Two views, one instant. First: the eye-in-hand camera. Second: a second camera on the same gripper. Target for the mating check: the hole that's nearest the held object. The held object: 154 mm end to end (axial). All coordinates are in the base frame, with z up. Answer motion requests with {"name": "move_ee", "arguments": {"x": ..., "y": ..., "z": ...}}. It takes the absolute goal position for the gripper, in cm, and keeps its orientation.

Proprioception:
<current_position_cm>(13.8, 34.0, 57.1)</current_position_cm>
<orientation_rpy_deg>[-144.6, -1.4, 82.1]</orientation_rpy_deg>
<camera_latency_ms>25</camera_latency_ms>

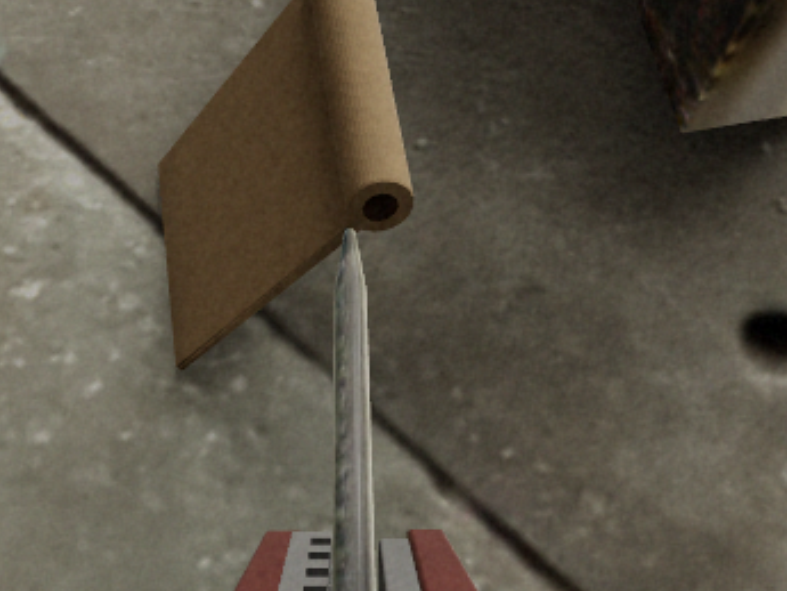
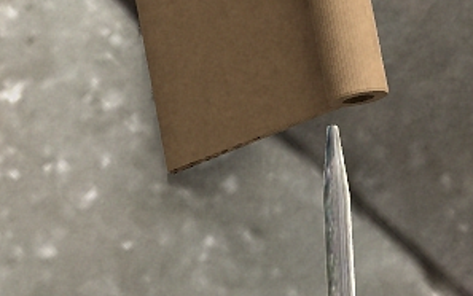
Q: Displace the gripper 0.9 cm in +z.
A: {"name": "move_ee", "arguments": {"x": 13.8, "y": 34.0, "z": 58.0}}
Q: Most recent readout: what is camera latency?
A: 25 ms
